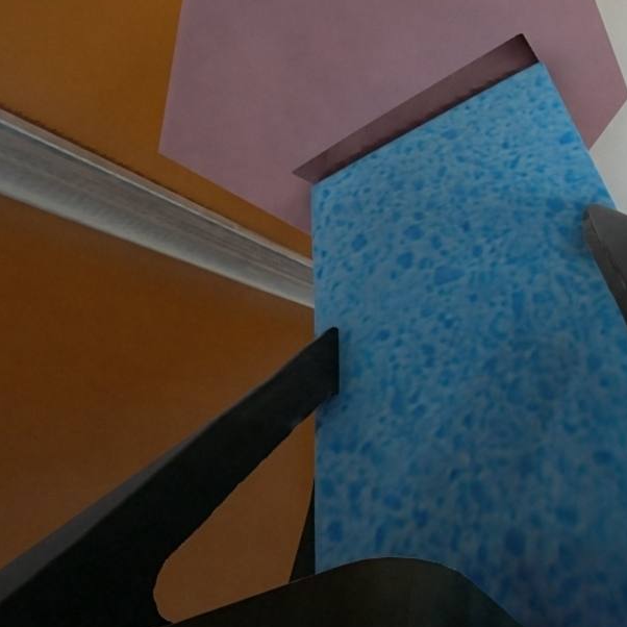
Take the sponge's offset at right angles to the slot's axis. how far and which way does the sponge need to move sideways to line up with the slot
3.7 mm left

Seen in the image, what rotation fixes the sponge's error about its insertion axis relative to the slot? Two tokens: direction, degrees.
anticlockwise 2

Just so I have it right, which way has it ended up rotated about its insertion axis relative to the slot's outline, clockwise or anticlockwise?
Clockwise

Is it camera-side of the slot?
No.

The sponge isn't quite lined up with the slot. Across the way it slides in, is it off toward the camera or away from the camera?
away

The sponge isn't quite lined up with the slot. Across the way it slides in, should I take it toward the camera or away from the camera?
toward

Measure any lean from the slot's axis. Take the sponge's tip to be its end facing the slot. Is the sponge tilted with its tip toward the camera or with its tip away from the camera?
It's tilted 3° with its tip away from the camera.

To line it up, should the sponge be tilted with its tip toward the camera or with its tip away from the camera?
Tilt it 3° with its tip toward the camera.
